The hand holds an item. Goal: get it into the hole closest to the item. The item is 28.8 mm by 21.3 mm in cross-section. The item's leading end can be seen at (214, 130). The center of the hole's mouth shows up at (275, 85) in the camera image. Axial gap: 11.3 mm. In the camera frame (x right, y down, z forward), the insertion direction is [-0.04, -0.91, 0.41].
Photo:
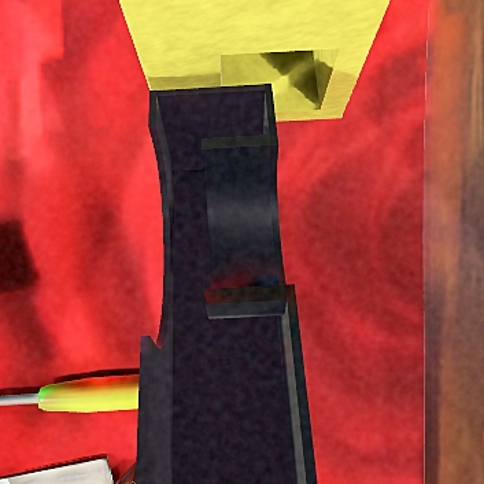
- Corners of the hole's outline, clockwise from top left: (218, 55), (339, 48), (320, 109), (223, 114)
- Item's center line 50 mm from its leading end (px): (227, 425)
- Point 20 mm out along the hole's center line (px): (283, 178)
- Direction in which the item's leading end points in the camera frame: [-0.03, -0.81, 0.59]
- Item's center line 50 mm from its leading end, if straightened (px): (227, 426)
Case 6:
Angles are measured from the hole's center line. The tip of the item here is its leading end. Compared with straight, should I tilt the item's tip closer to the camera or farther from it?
Closer to the camera.
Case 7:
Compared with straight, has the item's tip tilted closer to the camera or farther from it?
Farther from the camera.
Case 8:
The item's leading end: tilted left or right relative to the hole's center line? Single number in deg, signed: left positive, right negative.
1
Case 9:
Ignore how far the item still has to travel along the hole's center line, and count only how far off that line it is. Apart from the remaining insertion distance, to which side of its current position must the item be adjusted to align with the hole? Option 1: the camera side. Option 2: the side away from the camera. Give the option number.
2
